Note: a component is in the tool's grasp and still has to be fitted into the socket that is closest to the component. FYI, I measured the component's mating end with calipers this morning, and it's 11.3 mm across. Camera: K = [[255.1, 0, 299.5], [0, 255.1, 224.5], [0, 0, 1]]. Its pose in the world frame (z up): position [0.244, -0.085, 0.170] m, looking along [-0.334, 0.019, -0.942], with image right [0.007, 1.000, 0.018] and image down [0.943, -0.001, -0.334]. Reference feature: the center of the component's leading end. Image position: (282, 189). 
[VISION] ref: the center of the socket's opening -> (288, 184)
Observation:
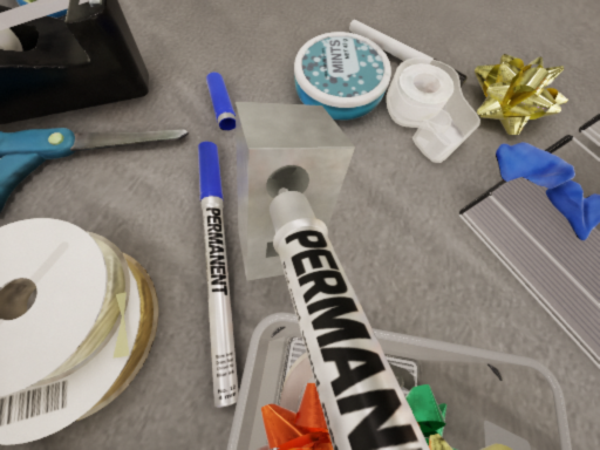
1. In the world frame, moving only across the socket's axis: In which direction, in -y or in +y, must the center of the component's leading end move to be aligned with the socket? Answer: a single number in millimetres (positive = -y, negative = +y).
-2.4
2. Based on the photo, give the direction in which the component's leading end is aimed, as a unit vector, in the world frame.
[-0.87, -0.25, -0.42]
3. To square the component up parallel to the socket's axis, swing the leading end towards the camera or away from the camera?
towards
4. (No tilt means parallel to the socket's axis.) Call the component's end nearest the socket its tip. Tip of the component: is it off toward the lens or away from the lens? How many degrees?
Away from the lens, 3°
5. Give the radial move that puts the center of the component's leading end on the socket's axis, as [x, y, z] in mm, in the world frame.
[-0.4, 2.4, -0.8]
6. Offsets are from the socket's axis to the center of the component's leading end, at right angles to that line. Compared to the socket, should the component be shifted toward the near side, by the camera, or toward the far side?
Toward the far side, 1.2 mm.
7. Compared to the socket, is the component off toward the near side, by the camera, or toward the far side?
Toward the near side, 1.2 mm.
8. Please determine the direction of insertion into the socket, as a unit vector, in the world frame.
[-0.89, -0.26, -0.37]
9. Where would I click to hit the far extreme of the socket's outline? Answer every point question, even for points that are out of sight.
(293, 199)
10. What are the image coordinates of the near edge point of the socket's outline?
(281, 166)
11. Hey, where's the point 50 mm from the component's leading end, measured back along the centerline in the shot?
(345, 357)
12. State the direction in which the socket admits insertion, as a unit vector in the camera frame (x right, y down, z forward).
[-0.28, -0.72, 0.64]
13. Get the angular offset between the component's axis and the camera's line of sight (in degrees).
38°
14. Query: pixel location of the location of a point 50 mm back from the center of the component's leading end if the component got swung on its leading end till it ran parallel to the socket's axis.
(346, 362)
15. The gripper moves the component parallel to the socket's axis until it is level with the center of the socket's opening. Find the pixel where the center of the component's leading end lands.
(280, 184)
